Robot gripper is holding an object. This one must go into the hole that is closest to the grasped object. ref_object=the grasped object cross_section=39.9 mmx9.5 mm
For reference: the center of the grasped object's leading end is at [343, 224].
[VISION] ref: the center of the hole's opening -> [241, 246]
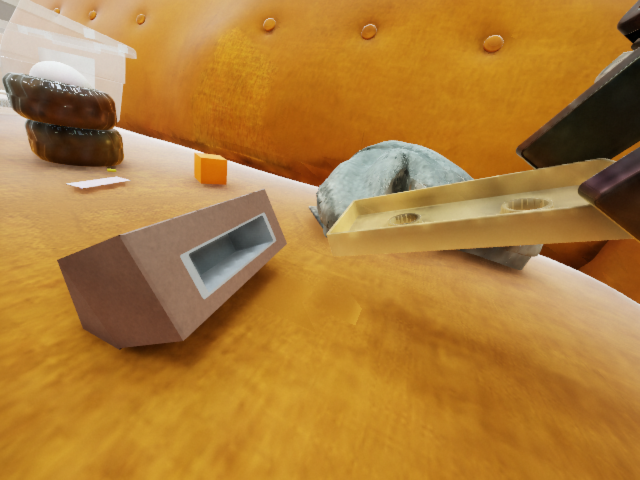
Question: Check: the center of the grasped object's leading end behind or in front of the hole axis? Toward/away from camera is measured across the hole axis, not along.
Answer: behind

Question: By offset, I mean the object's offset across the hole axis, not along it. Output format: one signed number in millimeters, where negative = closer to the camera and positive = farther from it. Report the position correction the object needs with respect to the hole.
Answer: -28.9

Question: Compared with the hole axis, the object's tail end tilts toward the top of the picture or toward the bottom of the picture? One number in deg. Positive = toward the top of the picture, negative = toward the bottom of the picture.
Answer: -8

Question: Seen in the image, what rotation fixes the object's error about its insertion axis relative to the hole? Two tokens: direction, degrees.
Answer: clockwise 5

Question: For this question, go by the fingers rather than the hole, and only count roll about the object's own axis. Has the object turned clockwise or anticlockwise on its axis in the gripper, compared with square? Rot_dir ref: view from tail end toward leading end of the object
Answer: clockwise

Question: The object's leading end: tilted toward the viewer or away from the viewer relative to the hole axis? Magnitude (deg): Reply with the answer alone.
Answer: 7 degrees away

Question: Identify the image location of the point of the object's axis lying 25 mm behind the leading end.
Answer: [403, 217]

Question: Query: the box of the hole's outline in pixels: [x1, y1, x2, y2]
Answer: [188, 215, 273, 292]

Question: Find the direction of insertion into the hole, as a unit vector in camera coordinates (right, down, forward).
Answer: [-0.90, 0.23, 0.36]

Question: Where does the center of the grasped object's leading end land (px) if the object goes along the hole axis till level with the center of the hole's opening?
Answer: [281, 241]

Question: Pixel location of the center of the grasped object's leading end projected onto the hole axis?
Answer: [320, 223]
